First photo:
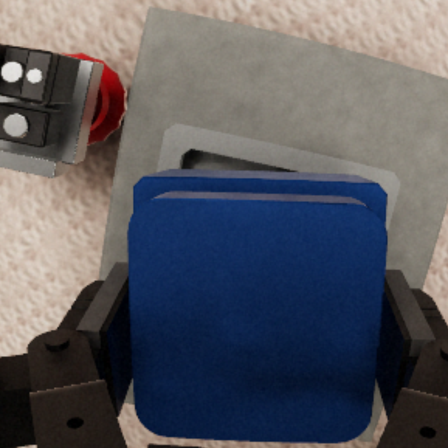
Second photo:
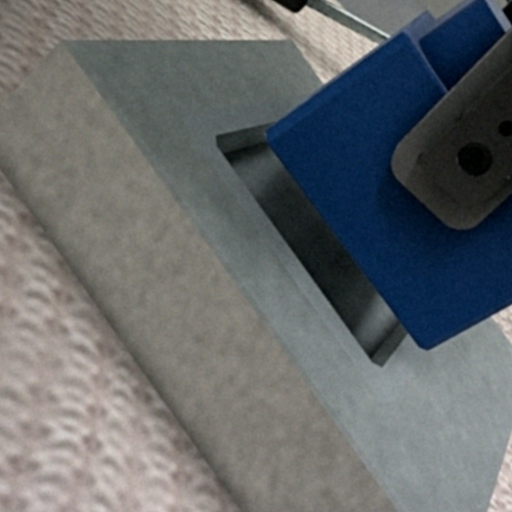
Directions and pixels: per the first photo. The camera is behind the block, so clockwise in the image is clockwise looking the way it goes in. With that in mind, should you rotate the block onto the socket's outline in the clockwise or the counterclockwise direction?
Rotate it in the clockwise direction.

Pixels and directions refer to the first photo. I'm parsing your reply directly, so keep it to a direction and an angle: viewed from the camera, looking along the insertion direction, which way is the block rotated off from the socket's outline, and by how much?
counterclockwise 11°

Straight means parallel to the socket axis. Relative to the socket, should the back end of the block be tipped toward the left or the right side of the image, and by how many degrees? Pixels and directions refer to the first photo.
Toward the right side, 3 degrees

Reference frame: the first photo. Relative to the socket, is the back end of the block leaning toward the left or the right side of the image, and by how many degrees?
Toward the left side, 3 degrees

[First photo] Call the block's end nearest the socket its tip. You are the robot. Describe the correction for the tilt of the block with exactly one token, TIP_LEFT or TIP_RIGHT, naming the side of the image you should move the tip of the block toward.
TIP_LEFT

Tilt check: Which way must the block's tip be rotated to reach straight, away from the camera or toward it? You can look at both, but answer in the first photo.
The tip must be rotated 5° toward the camera.

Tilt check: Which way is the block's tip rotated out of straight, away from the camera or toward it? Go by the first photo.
The tip is rotated 5° away from the camera.
